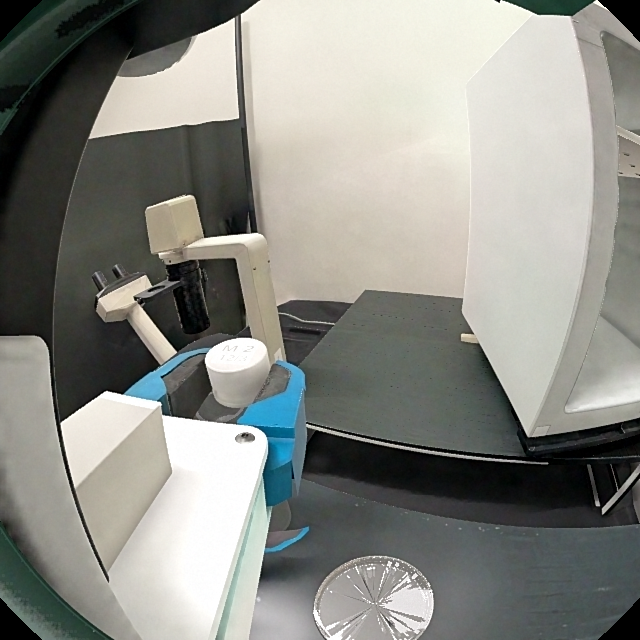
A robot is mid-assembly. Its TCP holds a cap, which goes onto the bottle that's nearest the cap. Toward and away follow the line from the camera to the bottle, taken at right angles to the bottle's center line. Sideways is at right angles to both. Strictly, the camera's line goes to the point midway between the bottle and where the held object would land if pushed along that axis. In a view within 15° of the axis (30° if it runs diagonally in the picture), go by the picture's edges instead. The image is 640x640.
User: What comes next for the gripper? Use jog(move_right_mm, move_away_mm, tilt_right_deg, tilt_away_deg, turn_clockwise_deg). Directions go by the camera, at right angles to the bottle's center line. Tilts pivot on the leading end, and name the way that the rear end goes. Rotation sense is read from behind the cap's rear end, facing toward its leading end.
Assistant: jog(-18.6, -5.8, -1, 1, 0)
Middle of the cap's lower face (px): (243, 387)
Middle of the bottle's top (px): (220, 405)
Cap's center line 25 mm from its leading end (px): (236, 355)
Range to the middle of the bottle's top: 19.6 cm
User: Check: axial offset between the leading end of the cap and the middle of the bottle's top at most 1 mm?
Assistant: No
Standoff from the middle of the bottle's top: 0.005 m
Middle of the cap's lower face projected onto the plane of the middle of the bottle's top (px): (244, 392)
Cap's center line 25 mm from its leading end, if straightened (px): (235, 355)
